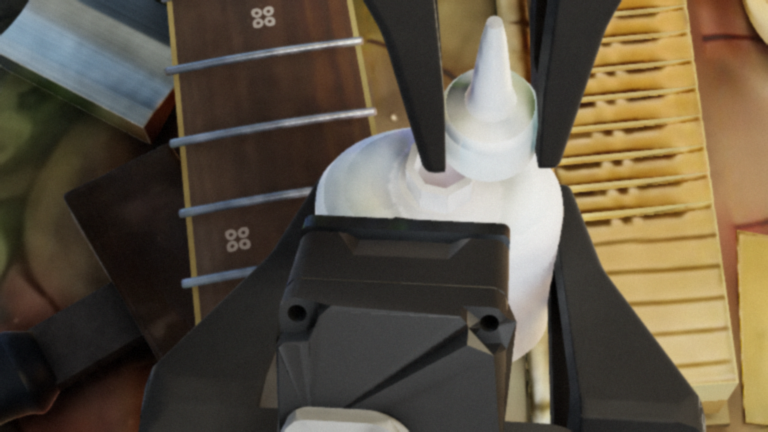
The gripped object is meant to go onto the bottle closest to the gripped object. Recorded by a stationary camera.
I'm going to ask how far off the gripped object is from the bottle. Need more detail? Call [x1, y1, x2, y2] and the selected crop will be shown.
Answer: [370, 20, 610, 260]
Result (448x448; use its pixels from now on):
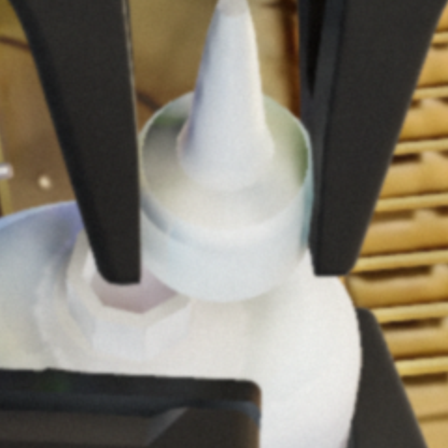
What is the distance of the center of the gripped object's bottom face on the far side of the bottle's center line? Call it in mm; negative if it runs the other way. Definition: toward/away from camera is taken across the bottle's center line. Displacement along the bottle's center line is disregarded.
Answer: +3
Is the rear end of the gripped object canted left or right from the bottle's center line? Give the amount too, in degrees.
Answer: 0°
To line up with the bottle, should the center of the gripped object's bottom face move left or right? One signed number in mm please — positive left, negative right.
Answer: +8
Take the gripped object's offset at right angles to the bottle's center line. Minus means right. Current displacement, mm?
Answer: -8 mm
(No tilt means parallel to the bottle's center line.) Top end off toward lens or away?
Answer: away
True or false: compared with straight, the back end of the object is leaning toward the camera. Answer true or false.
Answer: false
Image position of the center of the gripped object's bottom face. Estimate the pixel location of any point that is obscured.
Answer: (221, 221)
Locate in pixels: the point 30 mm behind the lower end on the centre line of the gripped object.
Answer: (230, 41)
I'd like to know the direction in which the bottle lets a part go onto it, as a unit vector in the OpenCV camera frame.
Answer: [0.04, 0.37, 0.93]
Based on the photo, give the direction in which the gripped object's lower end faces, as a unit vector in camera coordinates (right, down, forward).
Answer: [0.04, 0.43, 0.90]
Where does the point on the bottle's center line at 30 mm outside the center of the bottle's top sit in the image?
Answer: (130, 117)
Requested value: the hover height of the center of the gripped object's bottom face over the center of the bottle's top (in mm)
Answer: 4 mm
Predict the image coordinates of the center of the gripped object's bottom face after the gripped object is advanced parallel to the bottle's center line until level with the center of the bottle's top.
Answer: (220, 239)
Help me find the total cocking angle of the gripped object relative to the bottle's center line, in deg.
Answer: 4°
